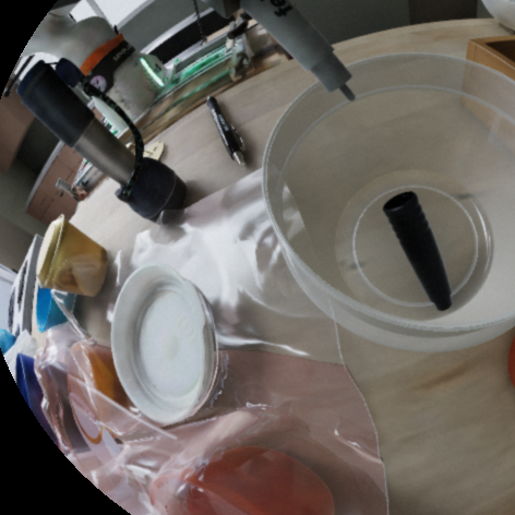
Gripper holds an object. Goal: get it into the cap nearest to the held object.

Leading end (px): (353, 100)
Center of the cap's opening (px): (398, 200)
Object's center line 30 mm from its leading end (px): (291, 29)
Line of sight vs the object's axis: 75°
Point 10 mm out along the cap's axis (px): (385, 173)
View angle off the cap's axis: 71°
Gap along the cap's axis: 35 mm
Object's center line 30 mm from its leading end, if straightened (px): (307, 30)
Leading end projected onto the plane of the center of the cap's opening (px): (404, 193)

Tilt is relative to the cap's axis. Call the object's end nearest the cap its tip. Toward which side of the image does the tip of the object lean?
Right

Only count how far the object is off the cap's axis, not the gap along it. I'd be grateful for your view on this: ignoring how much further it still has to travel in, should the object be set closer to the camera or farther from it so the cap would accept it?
closer

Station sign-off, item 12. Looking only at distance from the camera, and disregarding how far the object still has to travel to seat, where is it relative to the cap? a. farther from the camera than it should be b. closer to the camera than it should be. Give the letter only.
a

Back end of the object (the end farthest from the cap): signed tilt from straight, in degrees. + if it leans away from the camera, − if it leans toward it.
-22°
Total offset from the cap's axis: 5 mm
